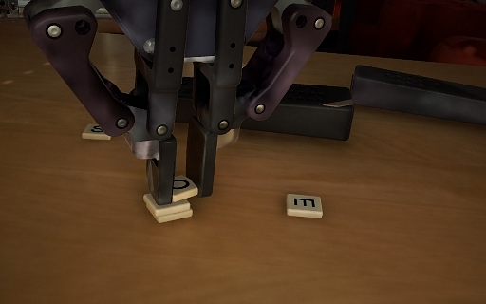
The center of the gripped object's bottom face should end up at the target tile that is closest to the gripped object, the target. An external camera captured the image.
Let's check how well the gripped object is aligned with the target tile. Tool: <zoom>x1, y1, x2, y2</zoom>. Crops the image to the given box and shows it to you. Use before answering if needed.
<zoom>120, 130, 240, 250</zoom>
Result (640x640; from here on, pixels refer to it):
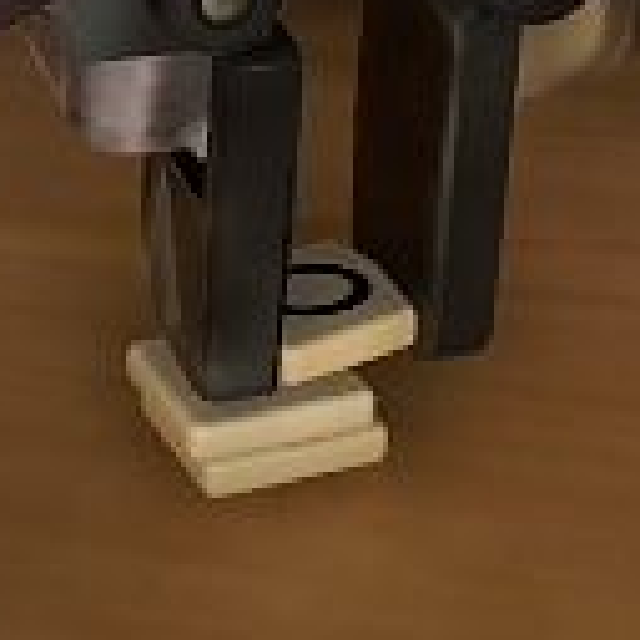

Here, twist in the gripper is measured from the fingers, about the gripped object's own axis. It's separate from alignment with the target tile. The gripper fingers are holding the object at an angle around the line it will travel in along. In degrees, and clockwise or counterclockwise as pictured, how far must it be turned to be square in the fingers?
16 degrees, clockwise

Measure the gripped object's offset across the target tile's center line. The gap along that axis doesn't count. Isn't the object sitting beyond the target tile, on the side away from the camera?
Yes

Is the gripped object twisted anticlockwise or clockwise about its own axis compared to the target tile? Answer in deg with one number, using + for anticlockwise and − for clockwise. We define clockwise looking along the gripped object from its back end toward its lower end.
13

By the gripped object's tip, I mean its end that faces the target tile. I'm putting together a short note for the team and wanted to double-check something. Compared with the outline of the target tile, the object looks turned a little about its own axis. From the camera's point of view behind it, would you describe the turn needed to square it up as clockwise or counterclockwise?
Clockwise

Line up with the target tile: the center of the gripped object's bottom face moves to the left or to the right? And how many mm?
left, 6 mm

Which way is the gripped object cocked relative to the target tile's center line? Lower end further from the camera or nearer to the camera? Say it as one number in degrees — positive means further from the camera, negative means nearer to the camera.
-1

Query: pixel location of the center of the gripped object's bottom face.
(311, 328)

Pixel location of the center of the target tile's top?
(250, 365)

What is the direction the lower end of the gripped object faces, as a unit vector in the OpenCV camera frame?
[-0.06, 0.92, 0.38]

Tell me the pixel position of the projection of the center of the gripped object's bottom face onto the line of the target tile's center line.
(250, 347)

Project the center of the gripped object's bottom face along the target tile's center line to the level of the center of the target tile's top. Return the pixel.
(310, 345)

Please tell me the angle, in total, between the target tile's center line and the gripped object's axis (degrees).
1°
